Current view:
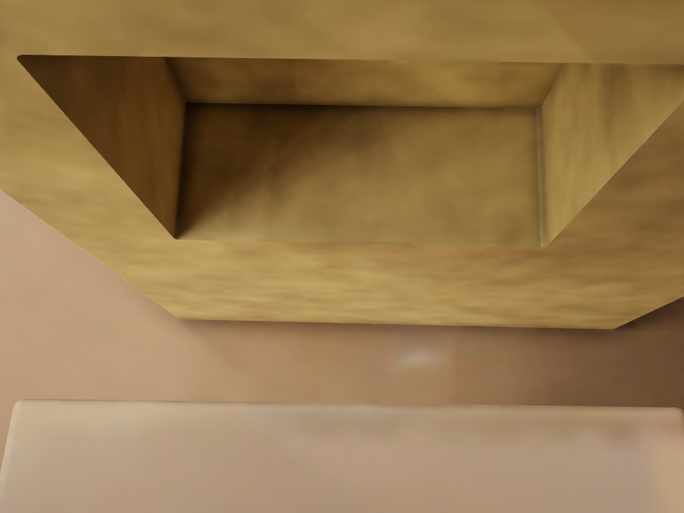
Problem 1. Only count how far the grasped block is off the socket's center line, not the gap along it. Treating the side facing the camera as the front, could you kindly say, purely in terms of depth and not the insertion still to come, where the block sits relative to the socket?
Behind it
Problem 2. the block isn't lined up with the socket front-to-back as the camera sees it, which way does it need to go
forward, toward the camera
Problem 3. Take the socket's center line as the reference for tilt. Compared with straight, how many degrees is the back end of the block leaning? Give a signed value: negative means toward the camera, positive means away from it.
-11.1°
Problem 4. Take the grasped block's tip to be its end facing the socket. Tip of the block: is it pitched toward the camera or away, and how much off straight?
Away, 11.1°
